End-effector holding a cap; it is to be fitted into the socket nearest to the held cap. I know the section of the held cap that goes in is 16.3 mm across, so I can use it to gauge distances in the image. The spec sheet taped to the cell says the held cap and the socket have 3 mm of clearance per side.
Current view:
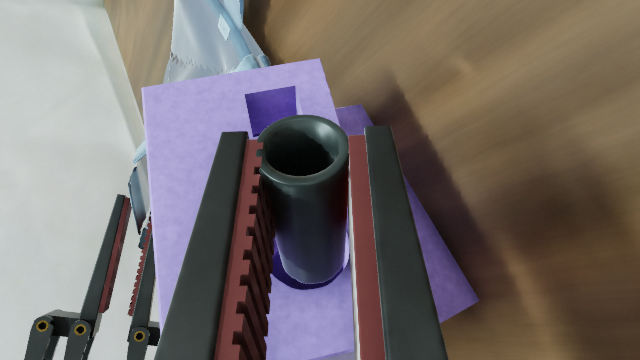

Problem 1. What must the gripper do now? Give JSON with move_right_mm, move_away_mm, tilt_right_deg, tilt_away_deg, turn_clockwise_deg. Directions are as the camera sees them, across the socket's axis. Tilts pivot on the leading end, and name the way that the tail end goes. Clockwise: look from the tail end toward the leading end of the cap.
{"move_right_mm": -1.6, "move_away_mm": 5.2, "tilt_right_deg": 4, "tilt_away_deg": -12, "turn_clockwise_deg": 0}
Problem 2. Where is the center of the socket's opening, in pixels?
(306, 246)
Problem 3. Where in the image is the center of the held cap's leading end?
(313, 256)
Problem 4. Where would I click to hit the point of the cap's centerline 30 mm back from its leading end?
(304, 175)
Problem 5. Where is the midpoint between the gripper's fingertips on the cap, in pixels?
(309, 185)
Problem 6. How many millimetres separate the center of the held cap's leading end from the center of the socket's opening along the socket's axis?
8.4 mm
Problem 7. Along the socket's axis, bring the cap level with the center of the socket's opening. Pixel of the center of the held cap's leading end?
(312, 266)
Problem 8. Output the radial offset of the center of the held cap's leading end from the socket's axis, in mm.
5.4 mm
